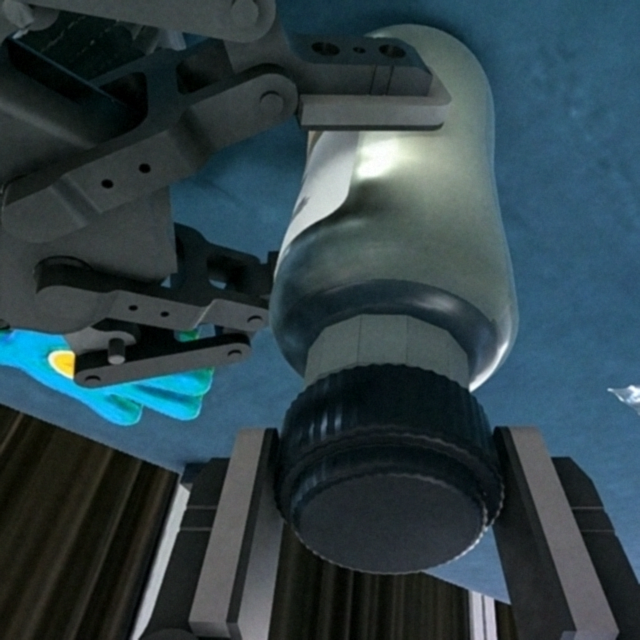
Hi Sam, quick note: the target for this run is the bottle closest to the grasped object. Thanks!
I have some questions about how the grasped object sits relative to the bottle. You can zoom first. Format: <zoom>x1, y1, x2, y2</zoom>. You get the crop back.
<zoom>200, 270, 570, 640</zoom>
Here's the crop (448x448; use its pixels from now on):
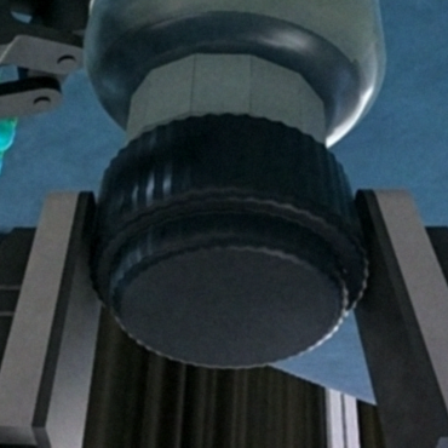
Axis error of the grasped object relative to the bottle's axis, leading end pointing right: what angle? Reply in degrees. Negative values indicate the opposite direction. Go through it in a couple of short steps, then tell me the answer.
Leading end at [222, 202]
20 mm back along its center line: [228, 312]
If it were straight, that would be at [216, 325]
The difference has a component of 11.9 px right
At about 6.98 px/mm, that's 11.9 / 6.98 = 1.7 mm
Its back end leans asin(1.7 / 20) = 5° that way, so its leading end points left
Answer: -5
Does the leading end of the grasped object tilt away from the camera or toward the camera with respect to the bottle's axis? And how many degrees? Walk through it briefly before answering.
If it were straight, the grasped object would be seen about 62° from end-on
It's seen about 50° from end-on
Its back end leans 62 - 50 = 12° toward the camera, so its leading end points away from the camera
Answer: Away, 12°
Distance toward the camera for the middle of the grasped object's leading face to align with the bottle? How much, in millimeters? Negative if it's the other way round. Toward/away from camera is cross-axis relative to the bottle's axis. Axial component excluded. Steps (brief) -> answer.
Leading end at [222, 202], bottle at [224, 170]
Gap along the axis ≈ 7.2 mm
Pushed straight on, it lands at [223, 165]
Its miss has a component of 4.8 px toward the camera
Scale that way ≈ 2.97 px/mm
Offset = 4.8 / 2.97 = 1.6 mm
Answer: -1.6
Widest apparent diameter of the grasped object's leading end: 252 px
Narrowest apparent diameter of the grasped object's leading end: 166 px
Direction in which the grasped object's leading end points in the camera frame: [0.05, -0.61, 0.79]
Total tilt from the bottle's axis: 13°
